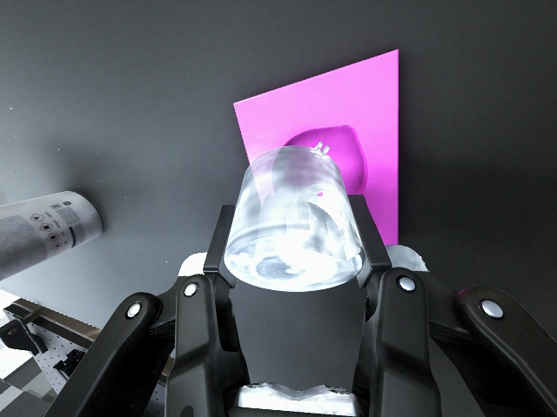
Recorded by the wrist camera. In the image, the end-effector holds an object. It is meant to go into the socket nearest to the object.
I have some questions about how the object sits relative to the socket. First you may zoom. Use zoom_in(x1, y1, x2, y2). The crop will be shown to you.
zoom_in(140, 60, 410, 330)
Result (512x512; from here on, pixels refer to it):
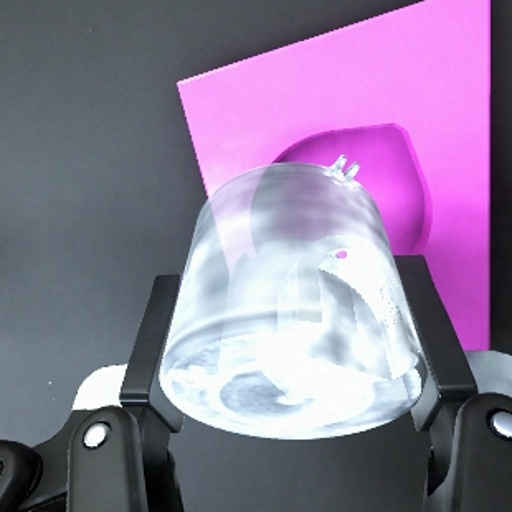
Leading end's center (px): (291, 242)
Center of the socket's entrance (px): (339, 220)
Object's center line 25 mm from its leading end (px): (293, 304)
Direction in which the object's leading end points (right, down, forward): [0.03, -0.75, 0.66]
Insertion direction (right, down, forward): [0.22, -0.37, 0.90]
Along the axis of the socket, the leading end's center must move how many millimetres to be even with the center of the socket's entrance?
Can't tell exactly when looking along the axis: probably 7 to 20 mm. A look from the side would settle it.
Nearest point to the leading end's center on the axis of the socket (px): (338, 231)
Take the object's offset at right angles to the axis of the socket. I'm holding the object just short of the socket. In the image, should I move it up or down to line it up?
up
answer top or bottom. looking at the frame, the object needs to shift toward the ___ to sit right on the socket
top
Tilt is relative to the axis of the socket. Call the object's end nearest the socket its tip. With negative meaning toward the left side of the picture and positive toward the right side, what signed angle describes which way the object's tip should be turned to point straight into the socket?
+10°
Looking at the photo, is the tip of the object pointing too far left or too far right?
It's pointing too far left.
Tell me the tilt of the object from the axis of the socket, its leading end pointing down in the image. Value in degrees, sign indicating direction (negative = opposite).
-26
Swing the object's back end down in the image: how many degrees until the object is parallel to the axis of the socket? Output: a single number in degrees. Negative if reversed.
-26
